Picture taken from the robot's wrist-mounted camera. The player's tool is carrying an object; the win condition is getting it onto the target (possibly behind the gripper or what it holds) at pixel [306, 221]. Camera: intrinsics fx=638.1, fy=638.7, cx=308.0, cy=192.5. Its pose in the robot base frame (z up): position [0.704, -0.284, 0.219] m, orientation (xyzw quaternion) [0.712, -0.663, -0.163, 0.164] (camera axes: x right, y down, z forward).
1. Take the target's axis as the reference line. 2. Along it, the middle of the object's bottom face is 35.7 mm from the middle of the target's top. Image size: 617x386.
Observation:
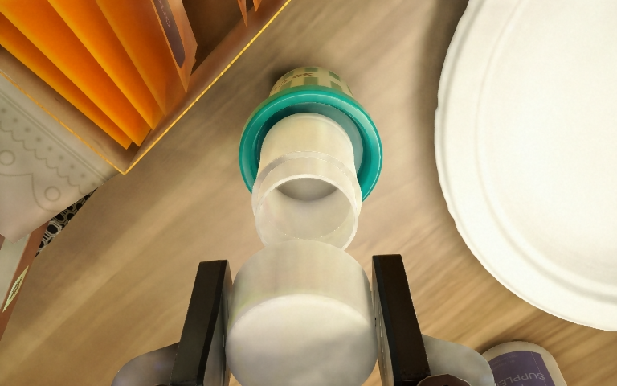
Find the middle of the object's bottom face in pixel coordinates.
(301, 295)
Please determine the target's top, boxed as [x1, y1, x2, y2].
[254, 174, 358, 265]
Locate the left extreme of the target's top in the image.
(253, 219)
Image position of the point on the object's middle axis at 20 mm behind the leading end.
(301, 358)
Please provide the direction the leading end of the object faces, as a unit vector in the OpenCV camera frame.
[-0.01, -0.51, 0.86]
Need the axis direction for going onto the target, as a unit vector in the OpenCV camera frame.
[0.01, -0.45, 0.89]
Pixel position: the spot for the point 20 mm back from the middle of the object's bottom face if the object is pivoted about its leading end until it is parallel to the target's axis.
(299, 353)
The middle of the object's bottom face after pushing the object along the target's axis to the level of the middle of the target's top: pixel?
(304, 221)
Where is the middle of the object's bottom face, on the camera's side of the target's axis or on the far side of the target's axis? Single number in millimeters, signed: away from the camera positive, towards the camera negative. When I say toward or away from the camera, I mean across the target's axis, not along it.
0.0
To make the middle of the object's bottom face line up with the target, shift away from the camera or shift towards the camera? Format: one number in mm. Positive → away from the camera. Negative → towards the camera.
0.0
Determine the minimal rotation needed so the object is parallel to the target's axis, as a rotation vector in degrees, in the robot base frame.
[-2, 4, 0]
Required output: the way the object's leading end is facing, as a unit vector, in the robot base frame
[0.07, 0.03, -1.00]
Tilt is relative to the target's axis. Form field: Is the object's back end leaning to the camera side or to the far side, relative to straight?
The back end leans 4° to the far side.
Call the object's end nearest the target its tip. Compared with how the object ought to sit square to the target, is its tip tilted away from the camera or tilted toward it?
Toward it
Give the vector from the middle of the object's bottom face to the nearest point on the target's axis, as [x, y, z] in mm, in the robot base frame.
[0.1, -0.5, 0.0]
